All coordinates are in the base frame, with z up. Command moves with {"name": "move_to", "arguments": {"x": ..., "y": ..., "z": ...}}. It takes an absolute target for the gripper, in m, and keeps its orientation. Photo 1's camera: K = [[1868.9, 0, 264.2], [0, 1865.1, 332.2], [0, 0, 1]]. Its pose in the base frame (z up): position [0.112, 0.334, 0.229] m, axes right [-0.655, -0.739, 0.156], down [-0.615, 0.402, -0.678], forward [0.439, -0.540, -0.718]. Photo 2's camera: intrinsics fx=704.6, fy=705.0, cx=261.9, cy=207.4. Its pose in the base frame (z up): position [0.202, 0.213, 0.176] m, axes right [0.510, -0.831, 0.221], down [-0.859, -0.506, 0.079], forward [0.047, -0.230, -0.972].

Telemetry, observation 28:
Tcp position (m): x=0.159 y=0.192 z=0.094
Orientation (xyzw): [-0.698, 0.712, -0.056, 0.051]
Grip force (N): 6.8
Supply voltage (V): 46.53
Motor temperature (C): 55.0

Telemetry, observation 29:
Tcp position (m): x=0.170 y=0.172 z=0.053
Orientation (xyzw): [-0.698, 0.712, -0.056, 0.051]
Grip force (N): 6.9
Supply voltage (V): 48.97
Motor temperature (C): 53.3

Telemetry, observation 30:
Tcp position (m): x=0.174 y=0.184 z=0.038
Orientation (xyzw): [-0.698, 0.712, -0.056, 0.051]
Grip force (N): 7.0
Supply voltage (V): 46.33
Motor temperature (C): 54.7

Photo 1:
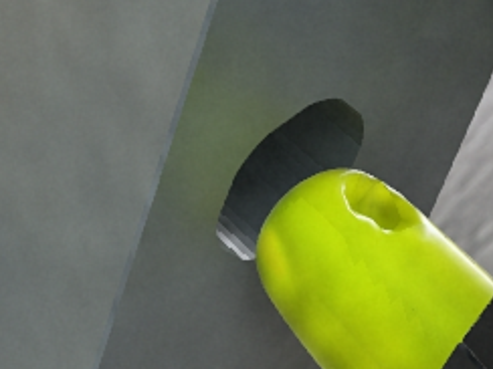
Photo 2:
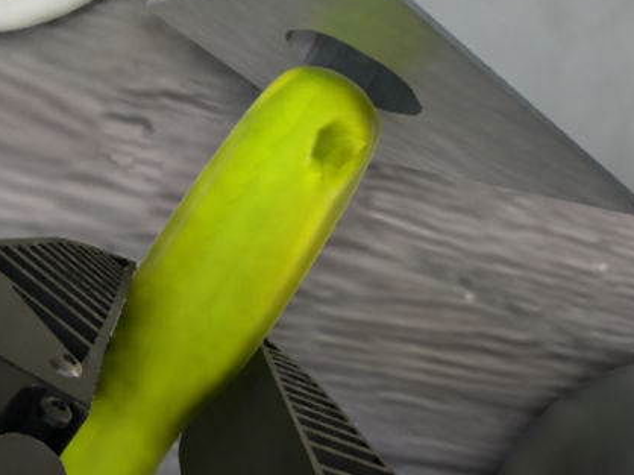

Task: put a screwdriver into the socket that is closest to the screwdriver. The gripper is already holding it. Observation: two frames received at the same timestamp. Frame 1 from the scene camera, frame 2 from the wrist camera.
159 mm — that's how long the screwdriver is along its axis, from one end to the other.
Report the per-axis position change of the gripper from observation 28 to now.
x=0.015 y=-0.008 z=-0.056
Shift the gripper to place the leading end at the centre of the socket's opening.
{"name": "move_to", "arguments": {"x": 0.175, "y": 0.185, "z": 0.042}}
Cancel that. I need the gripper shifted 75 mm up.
{"name": "move_to", "arguments": {"x": 0.174, "y": 0.184, "z": 0.113}}
